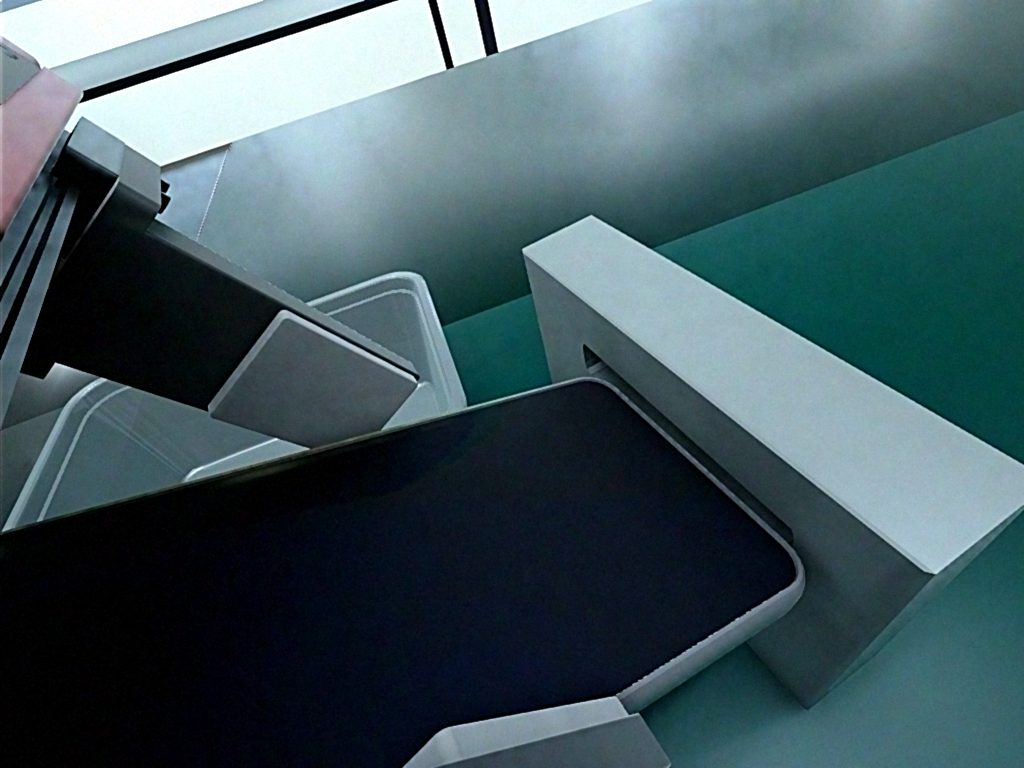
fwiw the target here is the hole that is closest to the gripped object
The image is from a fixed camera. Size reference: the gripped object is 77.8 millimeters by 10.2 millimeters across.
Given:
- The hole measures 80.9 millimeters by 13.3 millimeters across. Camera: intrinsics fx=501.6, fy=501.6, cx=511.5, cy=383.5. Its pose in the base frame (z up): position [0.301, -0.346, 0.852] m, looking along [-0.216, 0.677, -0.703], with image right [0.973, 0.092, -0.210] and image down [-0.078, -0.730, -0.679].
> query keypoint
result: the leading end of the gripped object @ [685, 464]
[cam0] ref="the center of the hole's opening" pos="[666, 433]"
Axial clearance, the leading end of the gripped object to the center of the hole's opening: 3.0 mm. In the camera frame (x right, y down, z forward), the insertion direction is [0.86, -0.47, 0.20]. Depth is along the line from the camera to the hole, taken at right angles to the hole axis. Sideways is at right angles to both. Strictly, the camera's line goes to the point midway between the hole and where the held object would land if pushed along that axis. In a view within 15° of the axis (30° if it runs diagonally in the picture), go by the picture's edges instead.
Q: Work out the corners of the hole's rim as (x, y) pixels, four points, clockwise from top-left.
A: [581, 341], [796, 533], [785, 560], [586, 370]
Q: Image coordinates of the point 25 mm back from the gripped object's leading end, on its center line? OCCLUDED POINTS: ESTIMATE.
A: [610, 494]
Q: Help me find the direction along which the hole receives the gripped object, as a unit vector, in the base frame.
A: [0.83, 0.56, 0.00]
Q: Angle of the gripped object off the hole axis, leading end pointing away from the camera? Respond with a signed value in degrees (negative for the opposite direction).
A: 18
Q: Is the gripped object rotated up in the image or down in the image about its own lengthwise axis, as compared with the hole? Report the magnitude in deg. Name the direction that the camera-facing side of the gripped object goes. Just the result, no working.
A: 0°
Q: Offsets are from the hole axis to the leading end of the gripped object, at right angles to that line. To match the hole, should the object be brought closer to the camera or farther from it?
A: Farther
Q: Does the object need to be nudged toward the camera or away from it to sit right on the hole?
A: Away from it
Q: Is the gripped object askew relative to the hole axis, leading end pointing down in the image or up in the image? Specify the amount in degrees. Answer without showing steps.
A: down, 8°
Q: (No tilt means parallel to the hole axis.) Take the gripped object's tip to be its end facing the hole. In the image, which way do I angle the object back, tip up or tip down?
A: Tip up
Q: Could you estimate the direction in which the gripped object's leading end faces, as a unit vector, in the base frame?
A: [0.77, 0.54, -0.34]
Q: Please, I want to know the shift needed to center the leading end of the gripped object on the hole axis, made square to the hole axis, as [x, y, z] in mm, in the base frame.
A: [-6.0, 8.9, -0.2]
